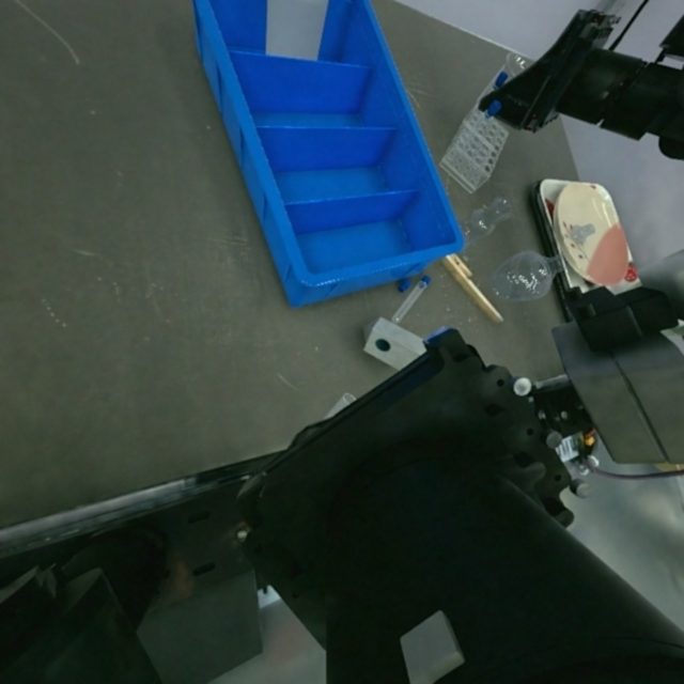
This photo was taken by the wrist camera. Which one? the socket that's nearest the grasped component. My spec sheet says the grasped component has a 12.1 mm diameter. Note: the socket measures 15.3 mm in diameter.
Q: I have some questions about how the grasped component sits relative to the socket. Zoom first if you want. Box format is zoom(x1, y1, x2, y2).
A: zoom(300, 300, 430, 430)
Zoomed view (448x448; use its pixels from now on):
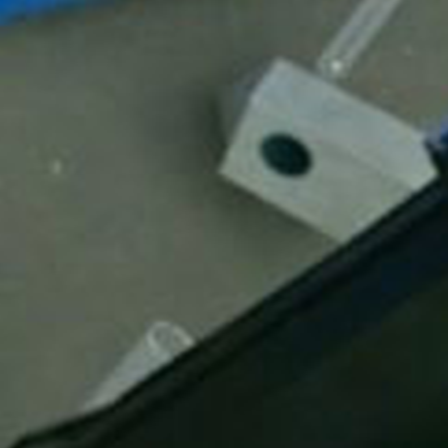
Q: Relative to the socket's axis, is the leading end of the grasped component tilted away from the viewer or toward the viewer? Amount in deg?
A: Hard to tell from this view: probably between 1.0 degrees toward and 28.0 degrees away. I'd look again from closer, or from another side.
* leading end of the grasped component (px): [171, 342]
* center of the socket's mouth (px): [286, 155]
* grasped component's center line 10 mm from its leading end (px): [148, 369]
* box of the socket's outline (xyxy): [262, 135, 310, 175]
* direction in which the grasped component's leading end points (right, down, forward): [0.55, -0.47, 0.69]
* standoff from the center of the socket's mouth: 78.2 mm
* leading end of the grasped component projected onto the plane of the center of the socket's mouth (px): [288, 155]
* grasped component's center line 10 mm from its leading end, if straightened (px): [151, 373]
